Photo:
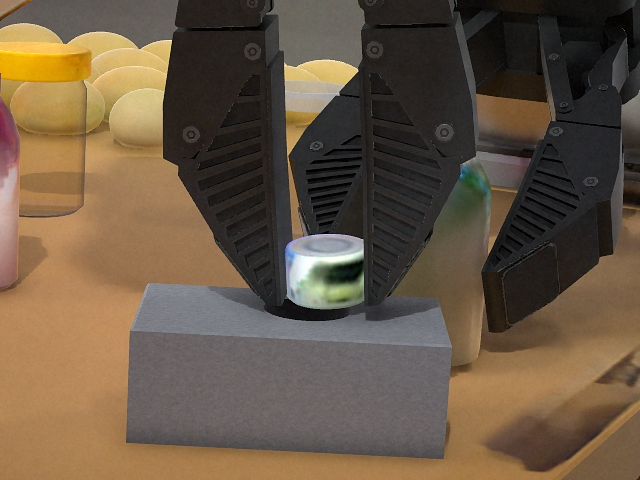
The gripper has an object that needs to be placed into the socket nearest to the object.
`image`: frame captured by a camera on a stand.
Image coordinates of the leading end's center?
[328, 296]
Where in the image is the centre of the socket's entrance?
[307, 309]
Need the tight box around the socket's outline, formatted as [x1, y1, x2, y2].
[263, 298, 350, 321]
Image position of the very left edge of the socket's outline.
[263, 306]
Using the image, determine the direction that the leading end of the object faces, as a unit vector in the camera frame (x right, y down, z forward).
[0.02, 0.96, 0.29]
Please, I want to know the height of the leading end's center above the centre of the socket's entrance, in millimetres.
3
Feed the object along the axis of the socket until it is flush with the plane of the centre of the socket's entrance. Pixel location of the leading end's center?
[327, 307]
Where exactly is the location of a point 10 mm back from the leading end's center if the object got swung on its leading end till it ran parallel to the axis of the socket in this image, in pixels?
[330, 261]
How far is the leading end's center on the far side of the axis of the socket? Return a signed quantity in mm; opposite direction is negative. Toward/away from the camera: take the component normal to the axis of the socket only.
4
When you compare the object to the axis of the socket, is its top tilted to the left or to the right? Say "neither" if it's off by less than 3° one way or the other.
Left
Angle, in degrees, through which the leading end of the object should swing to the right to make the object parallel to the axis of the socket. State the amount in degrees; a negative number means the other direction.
-5
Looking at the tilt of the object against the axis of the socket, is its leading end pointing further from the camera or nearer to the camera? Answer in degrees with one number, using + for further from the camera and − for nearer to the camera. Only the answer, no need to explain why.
4
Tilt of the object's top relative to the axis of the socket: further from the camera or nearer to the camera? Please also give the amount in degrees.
4° nearer
